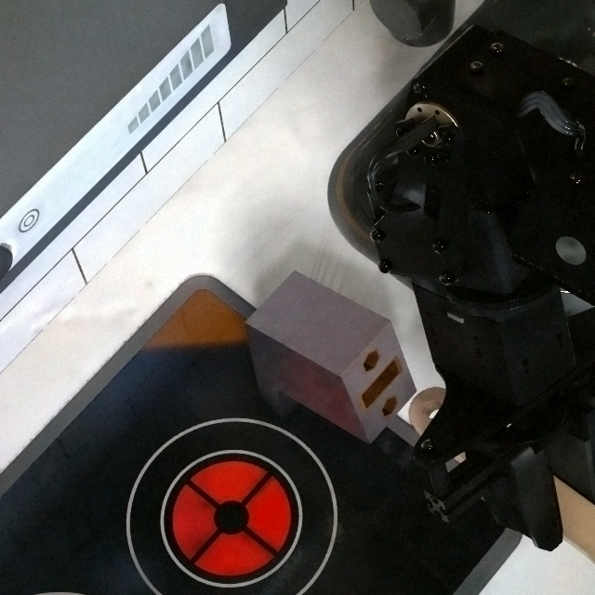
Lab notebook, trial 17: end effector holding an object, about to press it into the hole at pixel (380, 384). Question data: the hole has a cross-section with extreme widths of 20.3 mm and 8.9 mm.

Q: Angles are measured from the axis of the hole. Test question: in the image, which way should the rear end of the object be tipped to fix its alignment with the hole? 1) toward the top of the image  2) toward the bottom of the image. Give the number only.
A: 1
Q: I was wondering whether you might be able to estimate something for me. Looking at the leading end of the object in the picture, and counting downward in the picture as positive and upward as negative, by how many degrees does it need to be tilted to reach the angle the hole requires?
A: +7°
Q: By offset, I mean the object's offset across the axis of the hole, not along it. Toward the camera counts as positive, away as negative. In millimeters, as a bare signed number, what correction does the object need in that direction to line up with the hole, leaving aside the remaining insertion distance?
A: 7.4
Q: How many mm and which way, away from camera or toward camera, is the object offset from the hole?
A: 7.4 mm away from the camera.
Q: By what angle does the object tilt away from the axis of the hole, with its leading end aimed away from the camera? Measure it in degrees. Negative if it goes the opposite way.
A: 2
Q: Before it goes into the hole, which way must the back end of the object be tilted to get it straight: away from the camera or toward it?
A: The back end must be tilted 2° away from the camera.
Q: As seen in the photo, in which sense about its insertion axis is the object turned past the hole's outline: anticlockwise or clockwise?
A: anticlockwise
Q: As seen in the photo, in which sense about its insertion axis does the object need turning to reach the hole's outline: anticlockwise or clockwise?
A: clockwise
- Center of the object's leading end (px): (418, 400)
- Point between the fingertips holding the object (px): (560, 515)
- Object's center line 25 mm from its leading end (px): (462, 434)
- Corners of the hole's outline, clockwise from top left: (394, 359), (399, 372), (366, 409), (361, 396)
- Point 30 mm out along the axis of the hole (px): (439, 417)
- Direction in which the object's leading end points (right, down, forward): [-0.63, -0.47, 0.62]
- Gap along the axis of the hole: 14.1 mm
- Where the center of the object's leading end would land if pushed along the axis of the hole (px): (391, 385)
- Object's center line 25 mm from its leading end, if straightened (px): (468, 428)
